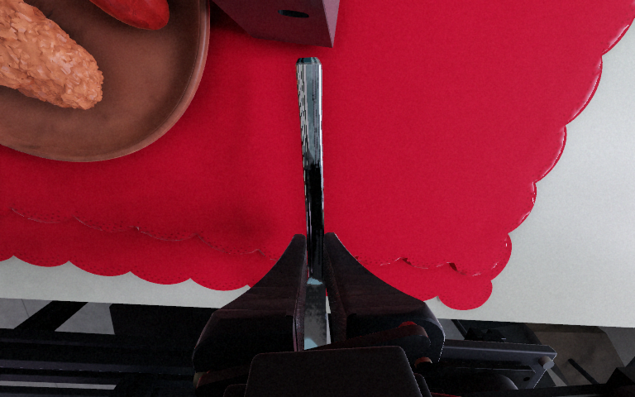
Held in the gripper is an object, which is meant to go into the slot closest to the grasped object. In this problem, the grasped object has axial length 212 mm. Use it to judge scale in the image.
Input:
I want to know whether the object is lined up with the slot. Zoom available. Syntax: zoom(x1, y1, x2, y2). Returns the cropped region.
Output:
zoom(200, 0, 390, 190)
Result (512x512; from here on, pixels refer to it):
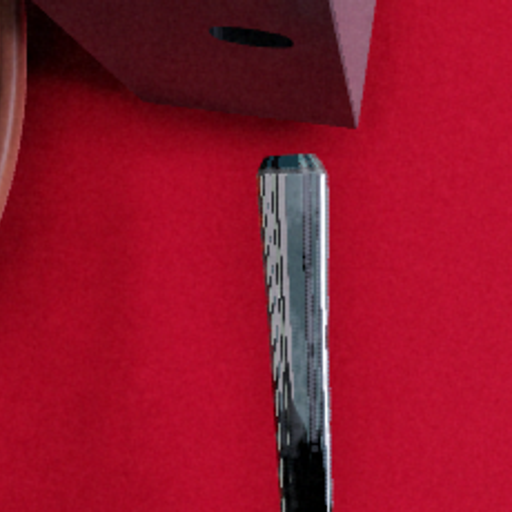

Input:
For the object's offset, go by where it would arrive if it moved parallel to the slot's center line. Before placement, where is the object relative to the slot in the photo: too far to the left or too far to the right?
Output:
It's too far to the right.

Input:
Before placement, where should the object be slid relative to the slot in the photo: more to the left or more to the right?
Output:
It should be slid more to the left.

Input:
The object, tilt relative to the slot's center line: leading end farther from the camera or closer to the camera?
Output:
Closer

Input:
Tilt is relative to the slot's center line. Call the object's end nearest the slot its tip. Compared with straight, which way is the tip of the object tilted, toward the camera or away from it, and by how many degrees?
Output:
Toward the camera, 3°

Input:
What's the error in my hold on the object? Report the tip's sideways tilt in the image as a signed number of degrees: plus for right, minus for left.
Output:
-10°

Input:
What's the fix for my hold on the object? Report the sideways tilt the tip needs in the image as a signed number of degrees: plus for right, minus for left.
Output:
10°

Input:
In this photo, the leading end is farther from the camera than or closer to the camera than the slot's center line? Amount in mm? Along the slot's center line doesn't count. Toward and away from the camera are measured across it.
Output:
1.4 mm farther

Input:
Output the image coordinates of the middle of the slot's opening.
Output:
x=251, y=37

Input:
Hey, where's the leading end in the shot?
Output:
x=291, y=156

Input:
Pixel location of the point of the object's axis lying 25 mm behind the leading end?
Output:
x=296, y=337

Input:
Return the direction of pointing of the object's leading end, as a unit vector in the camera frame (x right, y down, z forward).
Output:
[-0.02, -0.92, -0.39]

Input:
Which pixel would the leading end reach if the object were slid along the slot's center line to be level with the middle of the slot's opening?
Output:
x=302, y=53
